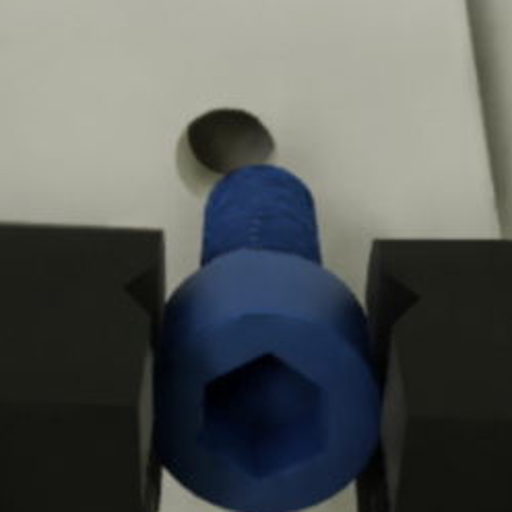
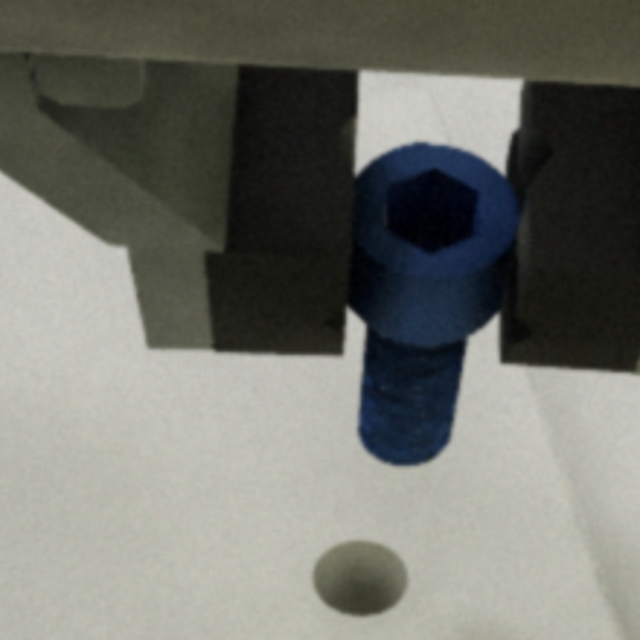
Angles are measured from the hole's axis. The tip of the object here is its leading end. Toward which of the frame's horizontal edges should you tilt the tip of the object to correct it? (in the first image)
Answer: Toward the bottom edge
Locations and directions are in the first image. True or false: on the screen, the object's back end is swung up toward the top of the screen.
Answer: False
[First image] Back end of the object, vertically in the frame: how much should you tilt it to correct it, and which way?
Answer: 9.2°, up
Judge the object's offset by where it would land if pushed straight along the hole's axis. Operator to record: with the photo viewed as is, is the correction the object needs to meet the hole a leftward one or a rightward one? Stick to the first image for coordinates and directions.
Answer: Leftward
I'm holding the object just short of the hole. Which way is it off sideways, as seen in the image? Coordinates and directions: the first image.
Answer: Right.
